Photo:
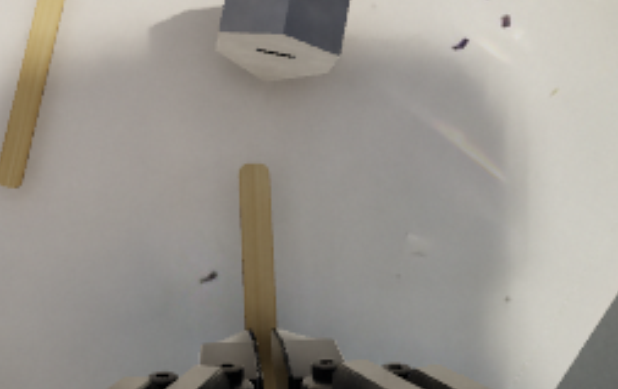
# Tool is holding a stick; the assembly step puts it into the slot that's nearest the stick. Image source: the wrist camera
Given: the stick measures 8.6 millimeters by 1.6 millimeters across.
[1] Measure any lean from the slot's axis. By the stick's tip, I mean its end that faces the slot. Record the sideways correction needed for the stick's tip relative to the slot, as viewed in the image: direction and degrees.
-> Right, 13°
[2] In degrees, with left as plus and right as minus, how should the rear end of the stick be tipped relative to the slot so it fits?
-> +13°
